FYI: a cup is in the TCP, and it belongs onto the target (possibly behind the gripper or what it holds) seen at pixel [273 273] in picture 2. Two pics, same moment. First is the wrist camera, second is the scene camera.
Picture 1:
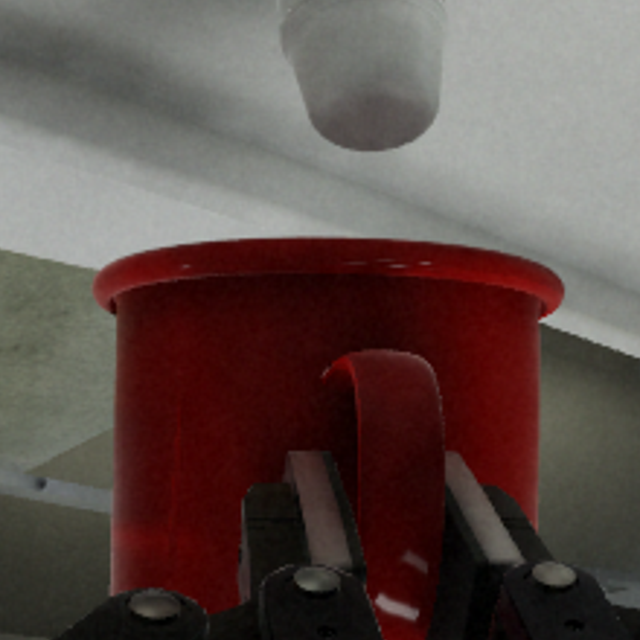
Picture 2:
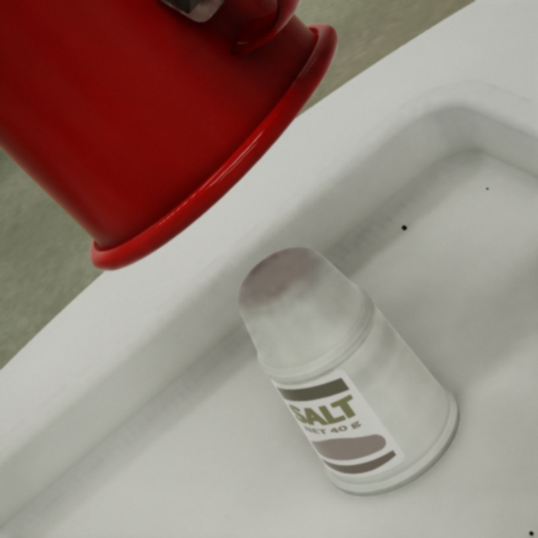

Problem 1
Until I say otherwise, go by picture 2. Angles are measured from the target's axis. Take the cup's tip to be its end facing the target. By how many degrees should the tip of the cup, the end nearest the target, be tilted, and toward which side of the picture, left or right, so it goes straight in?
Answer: 10° to the left
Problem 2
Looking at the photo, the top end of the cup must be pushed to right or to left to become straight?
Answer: right
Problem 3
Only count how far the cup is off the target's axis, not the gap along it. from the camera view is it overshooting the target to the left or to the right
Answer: to the right
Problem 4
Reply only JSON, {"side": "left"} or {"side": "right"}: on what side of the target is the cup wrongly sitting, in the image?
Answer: {"side": "right"}
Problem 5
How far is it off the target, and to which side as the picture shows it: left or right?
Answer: 6.7 mm to the right
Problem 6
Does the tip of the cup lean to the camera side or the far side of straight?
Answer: It leans to the camera side, by 13°.
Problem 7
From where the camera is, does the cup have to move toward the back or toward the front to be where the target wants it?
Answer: front
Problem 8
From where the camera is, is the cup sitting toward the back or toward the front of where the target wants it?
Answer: back
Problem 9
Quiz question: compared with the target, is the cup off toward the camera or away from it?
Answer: Away from it
